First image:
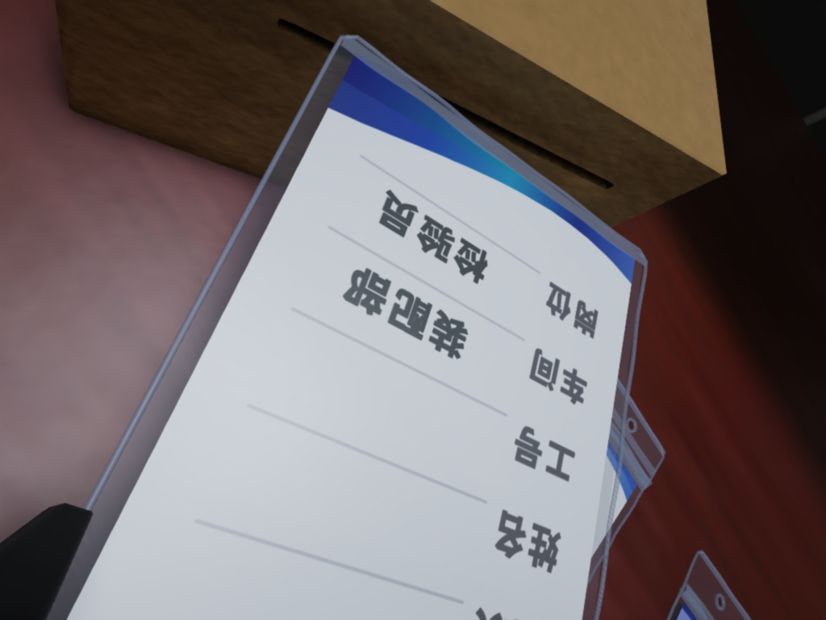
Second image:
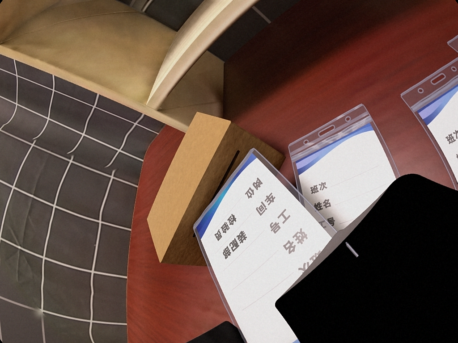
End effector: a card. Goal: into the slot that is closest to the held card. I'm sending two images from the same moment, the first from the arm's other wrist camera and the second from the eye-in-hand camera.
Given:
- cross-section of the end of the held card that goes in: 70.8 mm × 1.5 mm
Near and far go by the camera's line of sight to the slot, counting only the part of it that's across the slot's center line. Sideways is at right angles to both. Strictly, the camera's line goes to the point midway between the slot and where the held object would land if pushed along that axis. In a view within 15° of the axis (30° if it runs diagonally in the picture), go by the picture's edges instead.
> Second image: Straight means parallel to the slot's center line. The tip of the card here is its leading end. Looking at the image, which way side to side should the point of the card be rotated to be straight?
Left
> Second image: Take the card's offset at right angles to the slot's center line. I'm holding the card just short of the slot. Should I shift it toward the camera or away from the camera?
I should shift it away from the camera.
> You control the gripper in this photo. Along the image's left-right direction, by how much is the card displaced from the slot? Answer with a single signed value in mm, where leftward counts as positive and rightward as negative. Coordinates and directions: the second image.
-5 mm
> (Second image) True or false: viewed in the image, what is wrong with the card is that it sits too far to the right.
True
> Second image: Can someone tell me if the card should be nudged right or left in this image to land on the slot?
It should be nudged left.
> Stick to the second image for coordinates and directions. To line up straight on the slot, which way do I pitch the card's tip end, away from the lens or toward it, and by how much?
Away from the lens, 6°
